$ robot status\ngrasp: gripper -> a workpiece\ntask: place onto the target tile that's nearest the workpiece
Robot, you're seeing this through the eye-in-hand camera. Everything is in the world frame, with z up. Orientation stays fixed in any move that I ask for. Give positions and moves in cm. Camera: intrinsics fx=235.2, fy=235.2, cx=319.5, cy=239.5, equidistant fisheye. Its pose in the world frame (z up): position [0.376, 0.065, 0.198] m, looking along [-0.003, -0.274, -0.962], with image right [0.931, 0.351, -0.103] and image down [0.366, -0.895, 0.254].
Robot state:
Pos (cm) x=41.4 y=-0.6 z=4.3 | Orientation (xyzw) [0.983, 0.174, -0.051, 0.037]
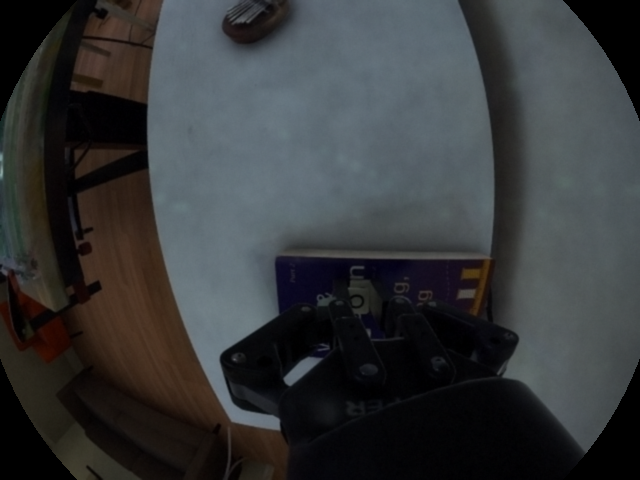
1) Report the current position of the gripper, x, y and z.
x=41.4 y=-0.6 z=4.3
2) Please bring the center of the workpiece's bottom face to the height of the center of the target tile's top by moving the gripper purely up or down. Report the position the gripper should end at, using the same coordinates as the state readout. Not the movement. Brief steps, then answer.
Now at x=41.4 y=-0.6 z=4.3
Move by x=0.0 y=0.0 z=-0.9
x: 41.4 + 0.0 = 41.4
y: -0.6 + 0.0 = -0.6
z: 4.3 - 0.9 = 3.4
Answer: x=41.4 y=-0.6 z=3.4
